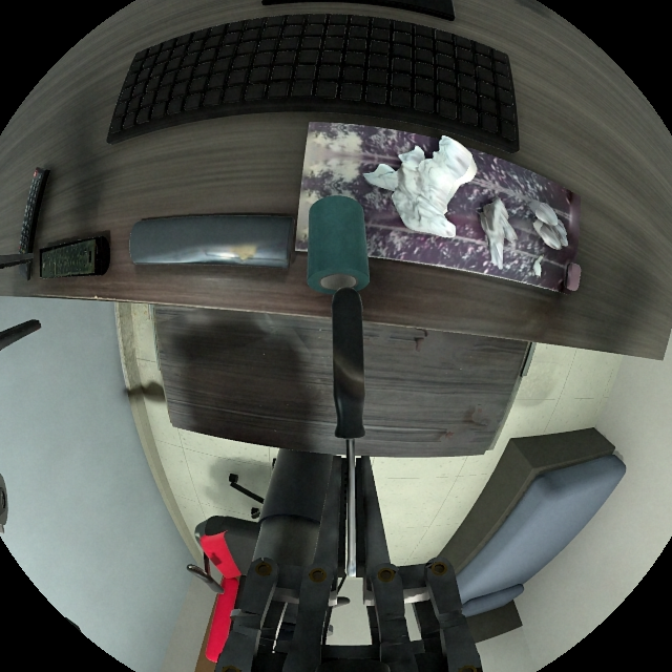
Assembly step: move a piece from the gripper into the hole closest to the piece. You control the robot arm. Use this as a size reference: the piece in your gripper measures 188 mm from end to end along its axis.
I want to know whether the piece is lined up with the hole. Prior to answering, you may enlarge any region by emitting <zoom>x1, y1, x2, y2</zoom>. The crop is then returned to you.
<zoom>250, 250, 400, 400</zoom>
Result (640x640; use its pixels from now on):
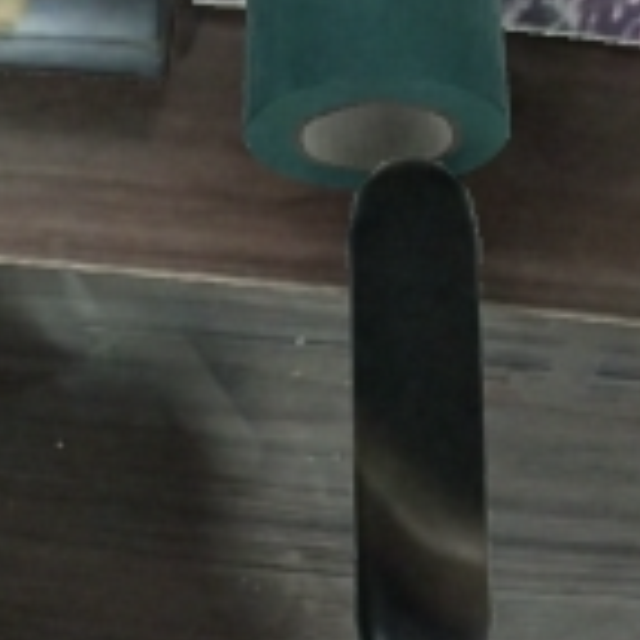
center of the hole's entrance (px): (377, 138)
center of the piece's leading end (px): (410, 162)
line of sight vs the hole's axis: 65°

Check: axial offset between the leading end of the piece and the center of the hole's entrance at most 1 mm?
yes
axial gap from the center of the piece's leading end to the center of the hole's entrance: 0 mm
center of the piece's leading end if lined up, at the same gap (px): (377, 139)
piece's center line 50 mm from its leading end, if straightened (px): (423, 512)
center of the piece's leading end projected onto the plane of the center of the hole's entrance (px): (410, 162)

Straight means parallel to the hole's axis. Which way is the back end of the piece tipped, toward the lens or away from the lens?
Away from the lens

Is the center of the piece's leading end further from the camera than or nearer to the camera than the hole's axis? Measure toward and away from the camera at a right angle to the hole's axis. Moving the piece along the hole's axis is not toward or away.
further

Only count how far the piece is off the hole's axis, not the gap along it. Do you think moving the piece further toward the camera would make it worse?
No

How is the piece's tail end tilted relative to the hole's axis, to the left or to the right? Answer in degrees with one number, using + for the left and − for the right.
0
